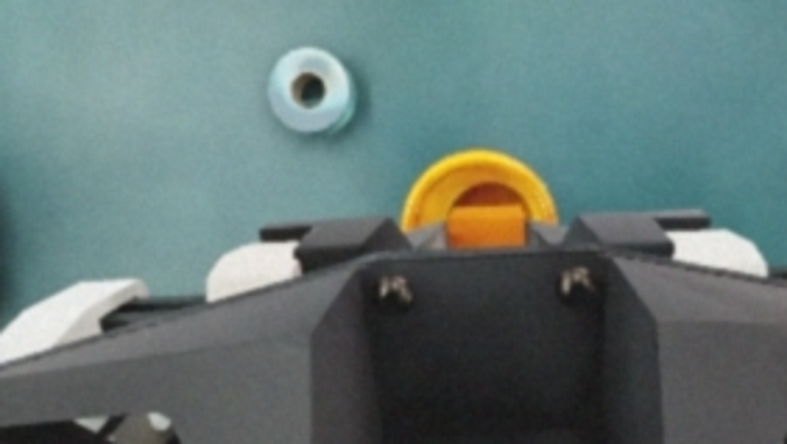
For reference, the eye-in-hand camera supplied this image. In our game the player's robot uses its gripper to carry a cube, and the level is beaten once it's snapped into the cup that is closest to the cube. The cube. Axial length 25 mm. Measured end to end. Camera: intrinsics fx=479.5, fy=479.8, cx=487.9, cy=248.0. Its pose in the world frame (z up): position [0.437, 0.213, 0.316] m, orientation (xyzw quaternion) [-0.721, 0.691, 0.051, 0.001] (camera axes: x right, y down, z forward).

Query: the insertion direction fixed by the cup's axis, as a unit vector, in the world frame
[0.00, 0.00, -1.00]
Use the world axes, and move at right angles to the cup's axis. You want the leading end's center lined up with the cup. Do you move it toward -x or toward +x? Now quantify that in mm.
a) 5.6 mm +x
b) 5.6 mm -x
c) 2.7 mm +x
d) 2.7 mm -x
c
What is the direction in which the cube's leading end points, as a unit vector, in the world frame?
[0.14, 0.07, -0.99]
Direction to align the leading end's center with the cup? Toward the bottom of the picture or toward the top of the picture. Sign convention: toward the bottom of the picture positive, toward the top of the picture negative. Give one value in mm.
-2.8
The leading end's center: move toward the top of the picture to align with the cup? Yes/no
yes
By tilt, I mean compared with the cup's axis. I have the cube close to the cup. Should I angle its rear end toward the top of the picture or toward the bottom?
Top
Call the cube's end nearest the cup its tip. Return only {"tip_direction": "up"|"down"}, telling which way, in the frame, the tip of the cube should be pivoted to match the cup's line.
{"tip_direction": "down"}
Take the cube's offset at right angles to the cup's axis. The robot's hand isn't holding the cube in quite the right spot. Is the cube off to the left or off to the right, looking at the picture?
It's off to the right.
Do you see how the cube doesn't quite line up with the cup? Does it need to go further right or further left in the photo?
It needs to go further left.
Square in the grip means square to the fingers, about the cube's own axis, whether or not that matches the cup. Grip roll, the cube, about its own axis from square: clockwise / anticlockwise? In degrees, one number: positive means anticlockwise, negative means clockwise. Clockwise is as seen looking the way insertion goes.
0
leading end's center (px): (488, 239)
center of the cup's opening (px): (478, 231)
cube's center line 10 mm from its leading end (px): (488, 245)
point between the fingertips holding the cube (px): (487, 242)
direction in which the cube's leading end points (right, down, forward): [0.02, -0.21, 0.98]
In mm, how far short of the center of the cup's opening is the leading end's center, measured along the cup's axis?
Can't tell exactly when looking along the axis: roughly 0 to 11 mm. A look from the side would settle it.
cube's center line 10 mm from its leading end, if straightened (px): (486, 241)
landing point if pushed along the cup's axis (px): (489, 239)
